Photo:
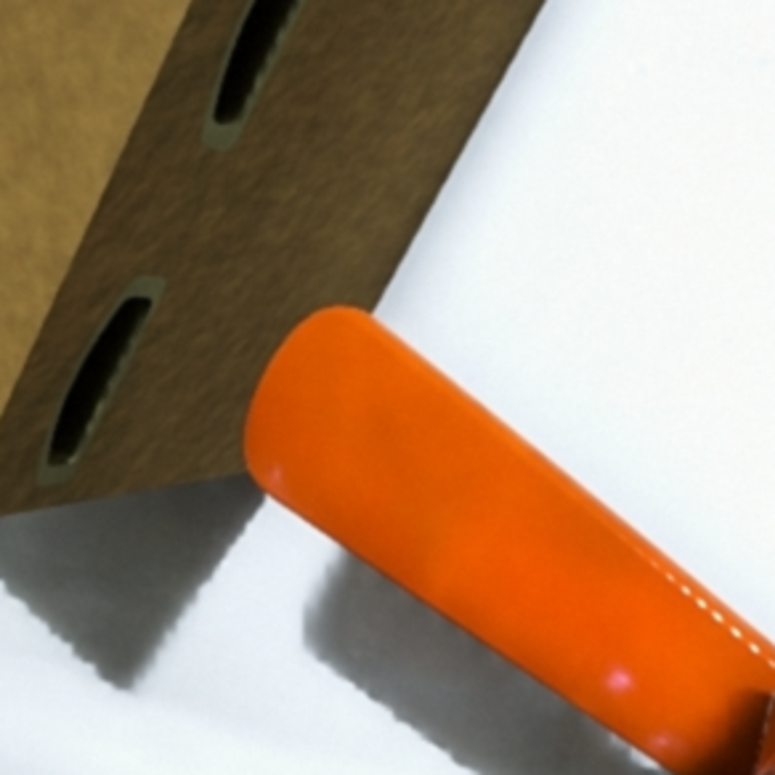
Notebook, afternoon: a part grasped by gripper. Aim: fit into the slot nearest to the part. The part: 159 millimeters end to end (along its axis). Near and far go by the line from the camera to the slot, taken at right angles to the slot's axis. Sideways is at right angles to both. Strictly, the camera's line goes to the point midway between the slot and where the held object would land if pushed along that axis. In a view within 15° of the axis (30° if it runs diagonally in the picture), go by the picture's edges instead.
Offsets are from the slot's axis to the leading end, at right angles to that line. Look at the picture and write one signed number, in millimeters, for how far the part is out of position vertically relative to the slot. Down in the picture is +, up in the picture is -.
-13.0 mm
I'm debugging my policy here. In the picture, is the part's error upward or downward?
Upward
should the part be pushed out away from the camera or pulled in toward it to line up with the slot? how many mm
pushed out away from the camera, 6.7 mm
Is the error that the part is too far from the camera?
No
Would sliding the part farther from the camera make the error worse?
No
